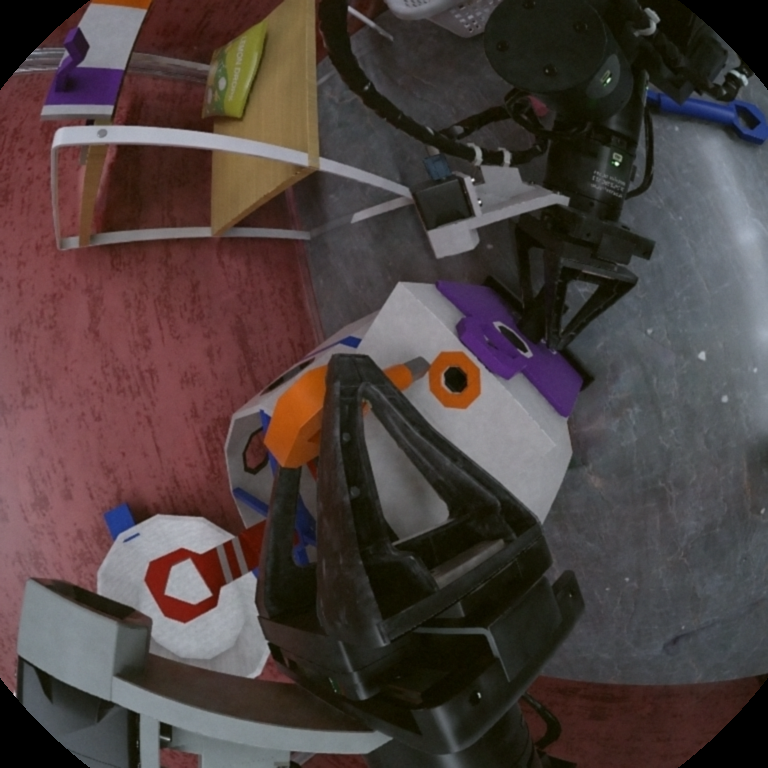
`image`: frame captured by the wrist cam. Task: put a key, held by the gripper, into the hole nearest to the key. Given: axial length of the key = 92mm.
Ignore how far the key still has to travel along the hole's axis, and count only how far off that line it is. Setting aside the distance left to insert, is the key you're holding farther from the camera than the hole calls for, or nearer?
Farther
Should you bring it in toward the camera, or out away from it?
In toward the camera
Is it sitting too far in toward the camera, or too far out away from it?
Too far out away from it
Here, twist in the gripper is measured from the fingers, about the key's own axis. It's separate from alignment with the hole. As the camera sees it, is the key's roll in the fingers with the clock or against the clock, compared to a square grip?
against the clock
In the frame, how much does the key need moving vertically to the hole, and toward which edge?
13.1 mm, toward the bottom edge
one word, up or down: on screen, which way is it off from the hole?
up
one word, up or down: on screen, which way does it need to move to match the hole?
down
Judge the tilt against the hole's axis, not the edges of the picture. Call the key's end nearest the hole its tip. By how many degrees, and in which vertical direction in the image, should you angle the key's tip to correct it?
5° down
